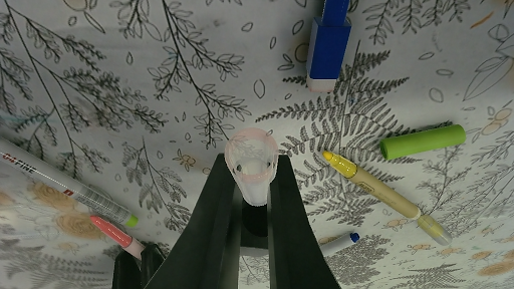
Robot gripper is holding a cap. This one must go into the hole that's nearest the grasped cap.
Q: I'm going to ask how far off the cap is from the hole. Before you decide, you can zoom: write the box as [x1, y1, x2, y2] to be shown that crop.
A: [180, 130, 320, 270]
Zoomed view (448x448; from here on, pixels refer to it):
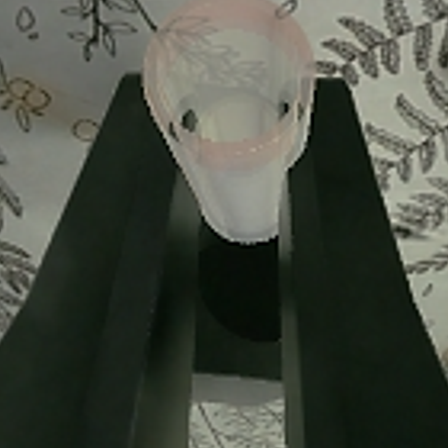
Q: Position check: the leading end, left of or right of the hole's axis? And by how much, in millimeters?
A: left, 3.4 mm
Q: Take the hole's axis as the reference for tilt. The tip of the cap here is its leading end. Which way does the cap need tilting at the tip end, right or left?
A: Left
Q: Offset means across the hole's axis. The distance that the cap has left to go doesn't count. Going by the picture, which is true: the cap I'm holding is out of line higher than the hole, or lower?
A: higher
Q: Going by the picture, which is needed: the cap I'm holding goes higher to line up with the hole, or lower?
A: lower
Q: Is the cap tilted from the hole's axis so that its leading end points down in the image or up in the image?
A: up
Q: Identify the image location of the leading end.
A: (248, 192)
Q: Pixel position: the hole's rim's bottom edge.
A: (267, 343)
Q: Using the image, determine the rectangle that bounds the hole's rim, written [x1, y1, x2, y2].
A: [195, 196, 335, 342]
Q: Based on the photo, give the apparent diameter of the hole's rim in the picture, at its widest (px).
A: 148 px
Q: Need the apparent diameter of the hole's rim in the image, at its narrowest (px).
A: 139 px
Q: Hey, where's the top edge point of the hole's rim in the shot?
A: (265, 196)
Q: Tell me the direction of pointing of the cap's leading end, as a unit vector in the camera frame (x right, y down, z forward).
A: [0.03, 0.35, 0.94]
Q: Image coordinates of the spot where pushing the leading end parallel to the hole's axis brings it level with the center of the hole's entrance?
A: (237, 209)
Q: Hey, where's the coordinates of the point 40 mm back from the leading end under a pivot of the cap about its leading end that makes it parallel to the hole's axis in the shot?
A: (351, 33)
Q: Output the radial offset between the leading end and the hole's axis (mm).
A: 7.3 mm
